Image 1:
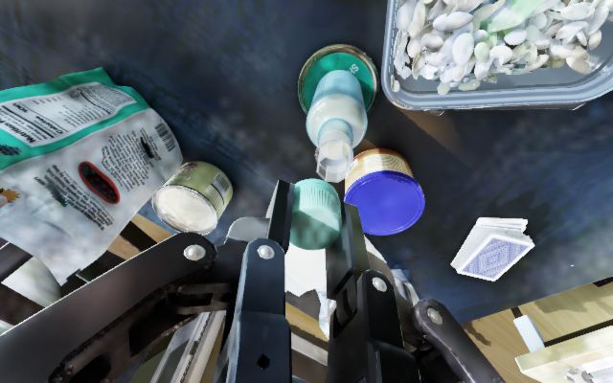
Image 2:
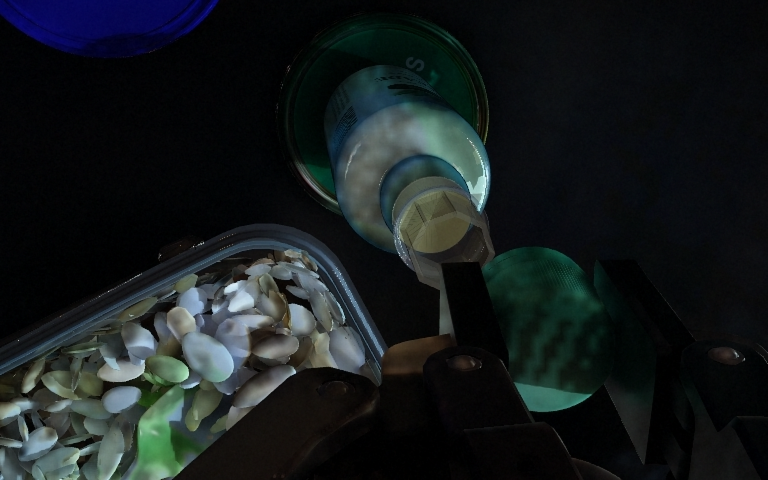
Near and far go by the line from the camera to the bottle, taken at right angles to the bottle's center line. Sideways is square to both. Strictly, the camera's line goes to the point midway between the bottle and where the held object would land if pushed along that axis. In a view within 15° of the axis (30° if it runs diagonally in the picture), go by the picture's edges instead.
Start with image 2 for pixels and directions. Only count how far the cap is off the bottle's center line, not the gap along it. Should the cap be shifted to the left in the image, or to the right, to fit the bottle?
It should be shifted to the left.

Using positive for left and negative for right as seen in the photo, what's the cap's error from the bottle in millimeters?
-8.4 mm

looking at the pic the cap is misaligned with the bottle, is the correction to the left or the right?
to the left

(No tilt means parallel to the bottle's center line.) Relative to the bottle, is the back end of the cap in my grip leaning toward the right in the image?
No

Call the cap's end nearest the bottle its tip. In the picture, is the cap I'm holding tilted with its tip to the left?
No

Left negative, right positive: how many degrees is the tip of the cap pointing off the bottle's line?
5°
